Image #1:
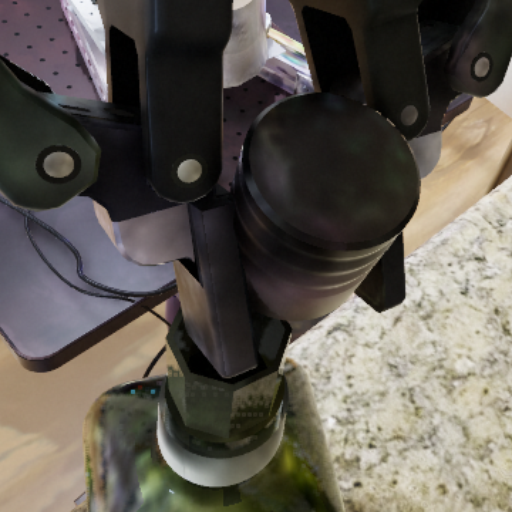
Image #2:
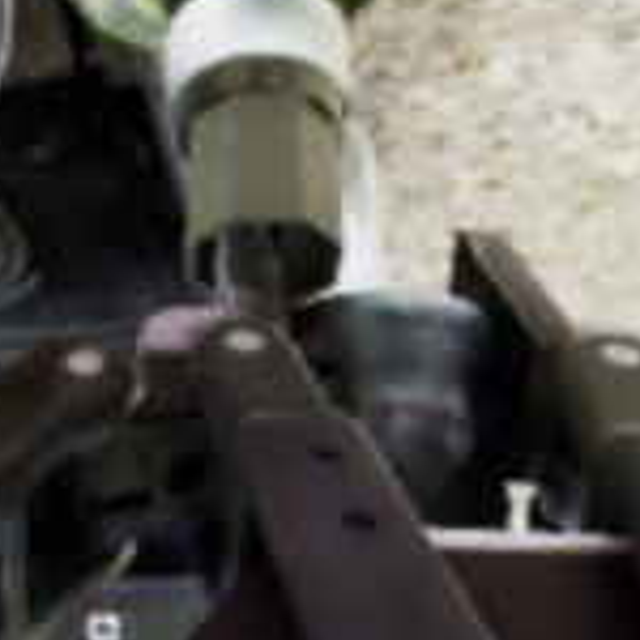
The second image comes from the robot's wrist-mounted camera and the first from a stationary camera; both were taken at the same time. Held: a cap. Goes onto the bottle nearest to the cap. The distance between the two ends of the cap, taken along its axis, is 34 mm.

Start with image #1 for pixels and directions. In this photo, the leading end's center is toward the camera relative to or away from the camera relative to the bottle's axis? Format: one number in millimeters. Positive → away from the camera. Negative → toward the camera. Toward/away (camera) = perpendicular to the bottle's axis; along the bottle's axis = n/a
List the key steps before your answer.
Image #1: leading end at [291, 249], bottle at [230, 333]
Image #2: leading end at [375, 332], bottle at [262, 265]
Let g be the gap along the axis, d the offset away from image #1's camera, and s the offset to the right in image #1
s ≈ 10.0 mm
In image #1 it looks 17.4 mm out along the axis: 0.47 g + 0.88 d - 0.06 s = 17.4
In image #2 it looks 9.8 mm out along the axis: 0.81 g - 0.46 d + 0.37 s = 9.8
Solving: g = 14.7 mm, d = 12.6 mm
Final answer: +12.6
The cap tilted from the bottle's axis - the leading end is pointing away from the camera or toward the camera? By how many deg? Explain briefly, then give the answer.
Leading end at [291, 249]
30 mm back along its center line: [329, 176]
If it were straight, that would be at [309, 151]
The difference has a component of 20.0 px toward the camera
At about 4.28 px/mm, that's 20.0 / 4.28 = 4.7 mm
Its tail end leans asin(4.7 / 30) = 9° that way, so its leading end points away from the camera
Final answer: 9 deg away
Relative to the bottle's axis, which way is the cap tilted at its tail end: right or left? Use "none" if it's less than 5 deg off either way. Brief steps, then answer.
Leading end at [291, 249]
30 mm back along its center line: [329, 176]
If it were straight, that would be at [309, 151]
The difference has a component of 22.1 px right
At about 5.83 px/mm, that's 22.1 / 5.83 = 3.8 mm
Its tail end leans asin(3.8 / 30) = 7° that way, so its leading end points left
Final answer: Right
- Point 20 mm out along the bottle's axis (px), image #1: [234, 282]
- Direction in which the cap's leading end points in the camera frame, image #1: [-0.34, 0.48, 0.81]
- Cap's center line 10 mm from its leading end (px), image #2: [379, 399]
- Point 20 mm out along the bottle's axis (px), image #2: [264, 377]
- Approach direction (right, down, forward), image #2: [0.07, -0.80, 0.60]
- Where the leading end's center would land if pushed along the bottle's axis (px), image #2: [367, 248]
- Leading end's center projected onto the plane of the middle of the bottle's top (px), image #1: [284, 287]
